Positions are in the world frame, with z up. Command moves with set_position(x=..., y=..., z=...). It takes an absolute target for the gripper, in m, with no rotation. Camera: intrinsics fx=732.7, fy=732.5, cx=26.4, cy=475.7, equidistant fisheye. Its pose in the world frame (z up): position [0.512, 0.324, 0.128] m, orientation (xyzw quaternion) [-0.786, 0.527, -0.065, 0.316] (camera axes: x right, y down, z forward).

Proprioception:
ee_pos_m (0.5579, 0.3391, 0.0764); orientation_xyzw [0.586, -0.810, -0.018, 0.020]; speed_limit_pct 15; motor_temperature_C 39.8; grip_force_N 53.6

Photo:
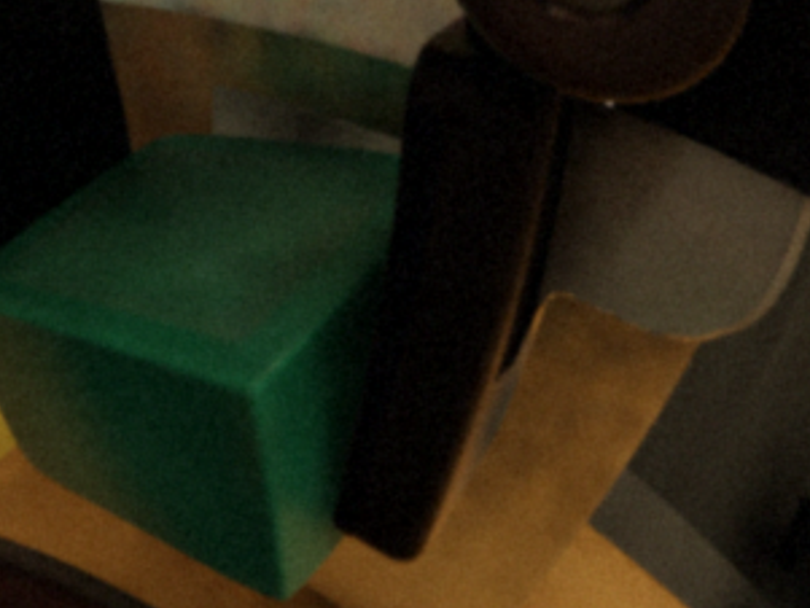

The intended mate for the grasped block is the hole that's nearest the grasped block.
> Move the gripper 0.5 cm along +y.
set_position(x=0.5579, y=0.3441, z=0.0764)
